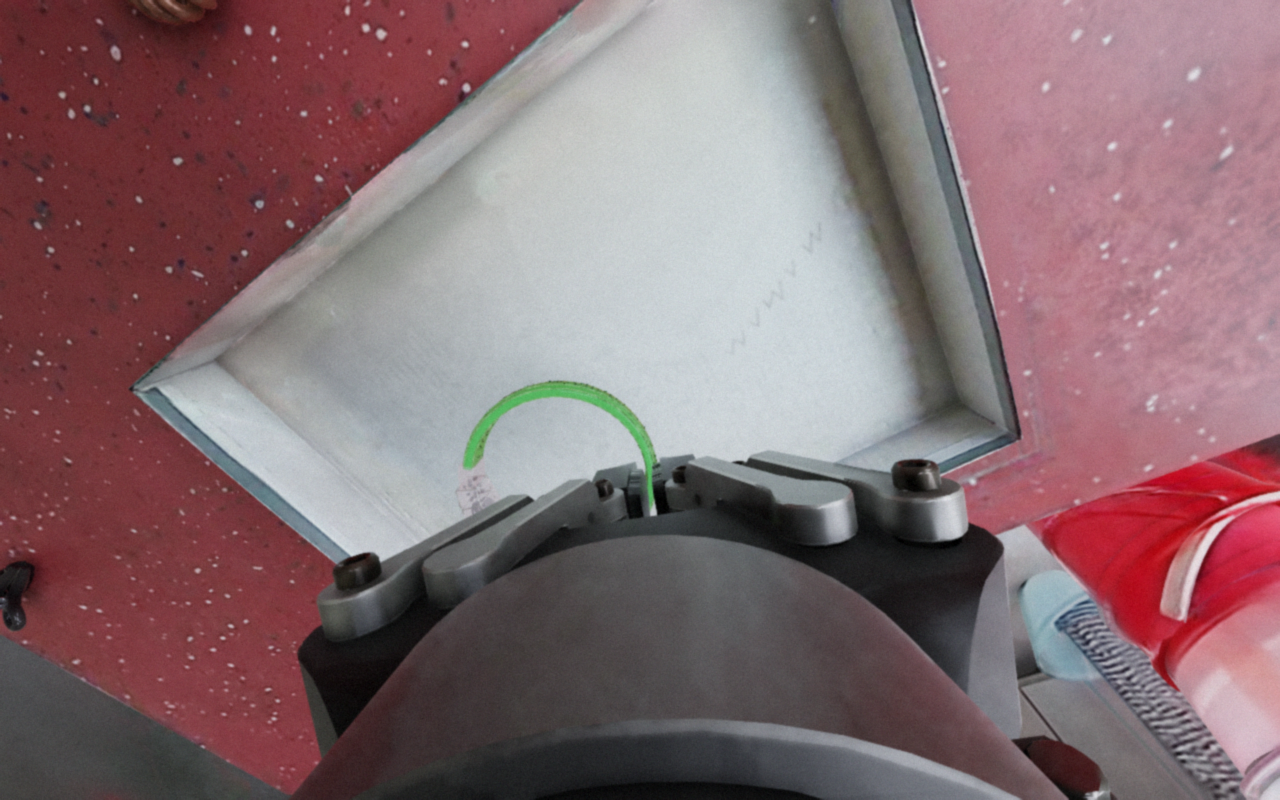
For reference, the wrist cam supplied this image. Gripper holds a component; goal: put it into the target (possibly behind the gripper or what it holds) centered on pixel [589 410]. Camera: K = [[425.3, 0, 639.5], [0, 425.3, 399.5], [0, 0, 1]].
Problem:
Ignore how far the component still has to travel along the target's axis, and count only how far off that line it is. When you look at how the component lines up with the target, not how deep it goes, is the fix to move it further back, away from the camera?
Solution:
No
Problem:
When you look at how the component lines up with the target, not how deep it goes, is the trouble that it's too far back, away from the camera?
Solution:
Yes
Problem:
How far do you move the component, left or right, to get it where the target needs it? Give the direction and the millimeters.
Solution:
5 mm right
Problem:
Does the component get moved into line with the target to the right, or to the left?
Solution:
right
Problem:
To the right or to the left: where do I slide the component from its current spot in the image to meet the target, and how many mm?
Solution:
To the right, 5 mm
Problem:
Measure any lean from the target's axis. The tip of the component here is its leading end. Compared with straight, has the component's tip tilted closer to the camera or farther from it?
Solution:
Farther from the camera.
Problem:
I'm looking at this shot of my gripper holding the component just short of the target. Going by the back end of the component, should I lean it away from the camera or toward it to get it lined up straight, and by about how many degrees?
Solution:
Away from the camera, 11°
